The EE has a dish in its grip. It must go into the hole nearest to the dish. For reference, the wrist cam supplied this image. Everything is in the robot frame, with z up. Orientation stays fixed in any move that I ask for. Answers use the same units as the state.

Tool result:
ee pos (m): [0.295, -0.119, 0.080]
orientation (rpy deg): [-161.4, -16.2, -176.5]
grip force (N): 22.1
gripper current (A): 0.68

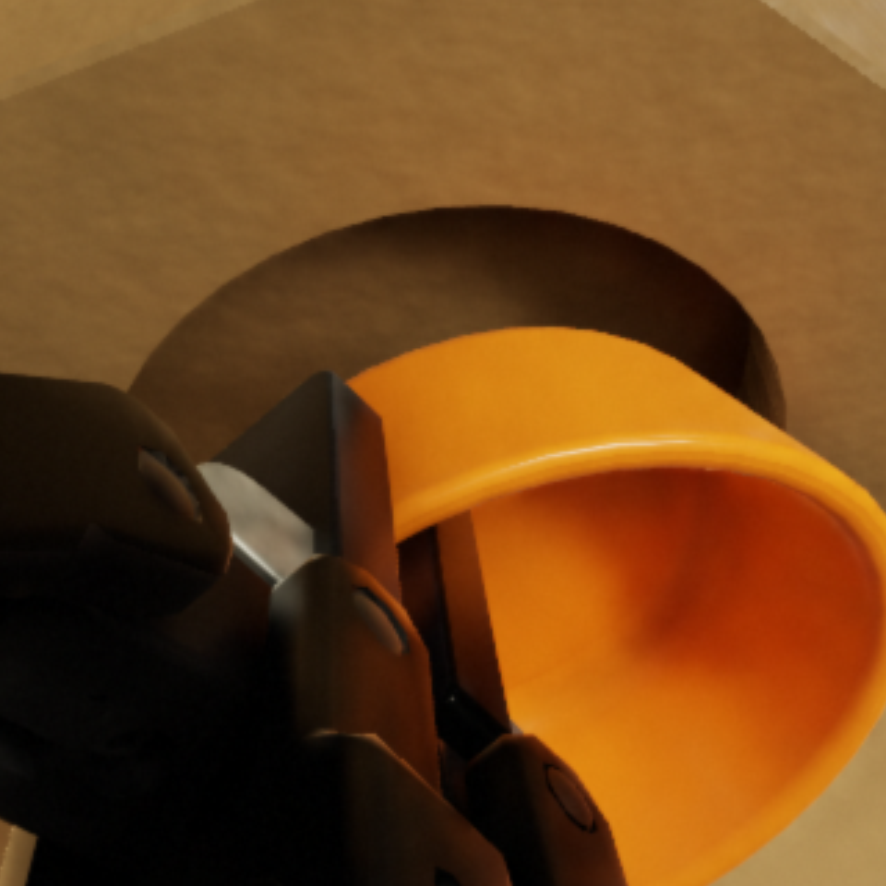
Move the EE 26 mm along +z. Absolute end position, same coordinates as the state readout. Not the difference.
[0.295, -0.119, 0.106]
